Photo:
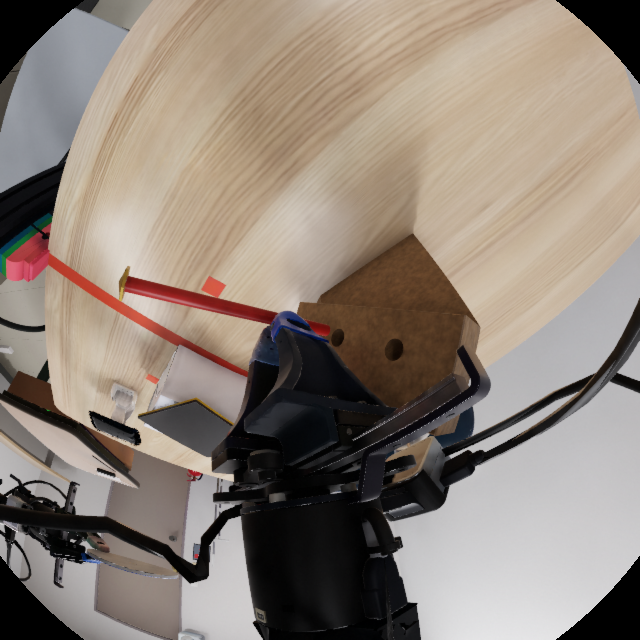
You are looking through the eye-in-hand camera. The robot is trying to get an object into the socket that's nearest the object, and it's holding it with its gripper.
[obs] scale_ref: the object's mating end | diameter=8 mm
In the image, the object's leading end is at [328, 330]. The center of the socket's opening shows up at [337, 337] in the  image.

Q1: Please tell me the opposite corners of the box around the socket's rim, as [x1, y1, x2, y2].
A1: [331, 328, 344, 346]
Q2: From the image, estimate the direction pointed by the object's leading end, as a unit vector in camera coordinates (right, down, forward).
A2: [0.76, 0.19, 0.62]
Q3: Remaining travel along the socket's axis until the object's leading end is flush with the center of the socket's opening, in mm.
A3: 7.7 mm
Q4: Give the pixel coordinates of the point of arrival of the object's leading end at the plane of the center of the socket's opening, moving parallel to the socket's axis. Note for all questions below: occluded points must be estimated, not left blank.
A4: [336, 333]
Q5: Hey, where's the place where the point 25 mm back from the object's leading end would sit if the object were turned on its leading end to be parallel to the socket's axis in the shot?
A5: [299, 321]
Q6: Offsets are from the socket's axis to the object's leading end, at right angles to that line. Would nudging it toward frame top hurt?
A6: Yes
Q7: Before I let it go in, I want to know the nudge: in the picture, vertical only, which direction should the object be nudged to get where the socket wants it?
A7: Down
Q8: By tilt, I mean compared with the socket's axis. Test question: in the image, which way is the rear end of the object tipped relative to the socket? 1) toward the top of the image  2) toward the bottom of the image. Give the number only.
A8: 2
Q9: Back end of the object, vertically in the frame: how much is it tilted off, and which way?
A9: 4°, down
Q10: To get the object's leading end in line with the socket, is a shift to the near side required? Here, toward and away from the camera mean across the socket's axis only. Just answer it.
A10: Yes
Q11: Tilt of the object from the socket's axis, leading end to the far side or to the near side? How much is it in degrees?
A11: 1° to the far side
